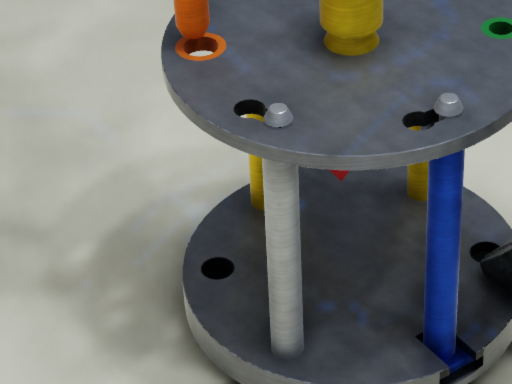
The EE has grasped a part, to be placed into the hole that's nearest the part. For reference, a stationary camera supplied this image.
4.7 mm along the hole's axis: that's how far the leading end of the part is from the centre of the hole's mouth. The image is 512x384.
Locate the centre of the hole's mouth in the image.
(200, 46)

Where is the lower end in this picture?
(193, 32)

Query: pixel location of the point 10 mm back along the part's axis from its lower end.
(191, 8)

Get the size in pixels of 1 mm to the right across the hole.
2.8

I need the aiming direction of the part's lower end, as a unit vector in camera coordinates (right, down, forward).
[0.05, 0.78, 0.63]

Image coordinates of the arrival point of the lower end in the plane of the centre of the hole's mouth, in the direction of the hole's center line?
(194, 43)

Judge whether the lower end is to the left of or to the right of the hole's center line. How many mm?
Left, 2.1 mm

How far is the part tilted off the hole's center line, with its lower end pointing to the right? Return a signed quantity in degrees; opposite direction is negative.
+1

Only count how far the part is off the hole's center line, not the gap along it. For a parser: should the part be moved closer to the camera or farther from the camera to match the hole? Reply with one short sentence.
It should be moved closer to the camera.

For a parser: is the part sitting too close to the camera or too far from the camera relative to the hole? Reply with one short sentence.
It is too far from the camera.
